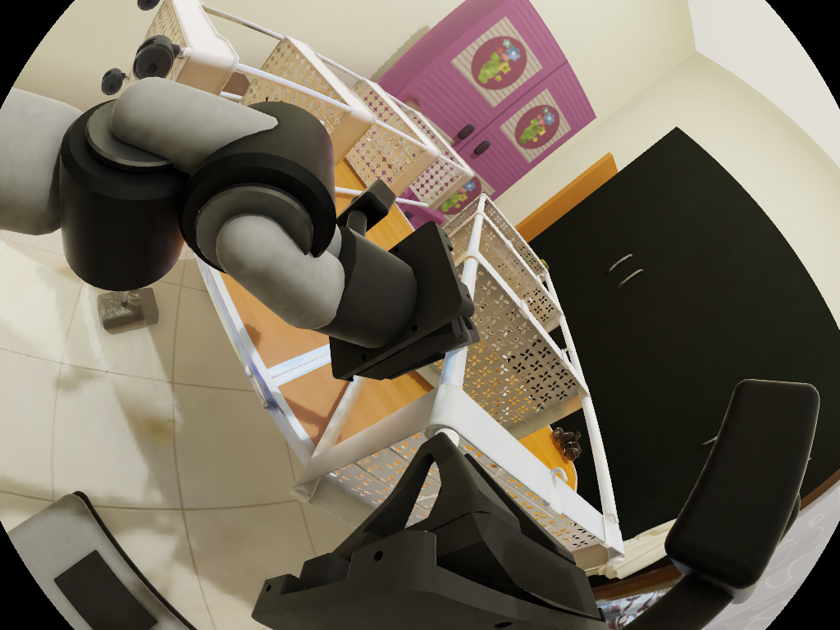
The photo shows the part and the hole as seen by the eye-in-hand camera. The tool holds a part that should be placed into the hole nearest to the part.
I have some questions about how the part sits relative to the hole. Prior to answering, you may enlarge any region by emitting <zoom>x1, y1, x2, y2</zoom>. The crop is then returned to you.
<zoom>410, 380, 510, 480</zoom>
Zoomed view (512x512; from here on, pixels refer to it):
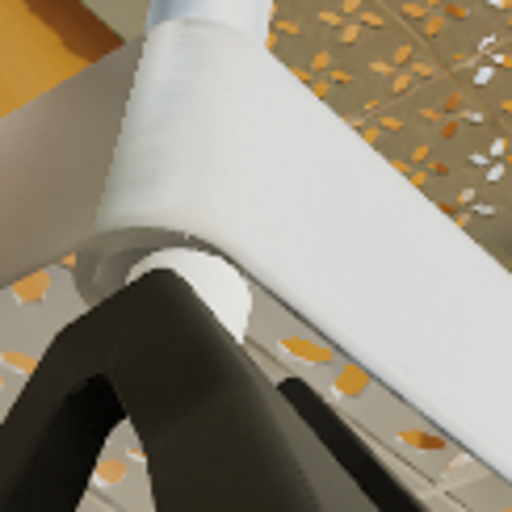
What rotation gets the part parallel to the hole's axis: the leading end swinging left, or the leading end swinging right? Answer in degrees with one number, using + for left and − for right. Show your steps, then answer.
Leading end at (190,286)
10 mm back along its center line: (170,361)
If it were straight, that would be at (175,362)
The difference has a component of 5.4 px left
At about 10.07 px/mm, that's 5.4 / 10.07 = 0.5 mm
Its back end leans asin(0.5 / 10) = 3° that way, so its leading end points right
Final answer: 3
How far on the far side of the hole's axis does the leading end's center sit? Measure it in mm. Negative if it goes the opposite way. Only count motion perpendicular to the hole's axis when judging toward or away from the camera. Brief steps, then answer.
Leading end at (190,286), hole at (157,288)
Gap along the axis ≈ 2.2 mm
Pushed straight in, it lands at (193,270)
Its miss has a component of 24.2 px towards the camera
Scale that way ≈ 5.83 px/mm
Offset = 24.2 / 5.83 = 4.2 mm
Final answer: -4.2
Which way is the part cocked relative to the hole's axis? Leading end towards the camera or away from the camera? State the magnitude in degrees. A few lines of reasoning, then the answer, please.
Leading end at (190,286)
10 mm back along its center line: (170,361)
If it were straight, that would be at (175,362)
The difference has a component of 0.0 px towards the camera
At about 5.76 px/mm, that's 0.0 / 5.76 = 0.0 mm
Its back end leans asin(0.0 / 10) = 0° that way
Final answer: 0°
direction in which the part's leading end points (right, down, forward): [0.26, -0.48, 0.84]
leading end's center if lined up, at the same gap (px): (154,304)
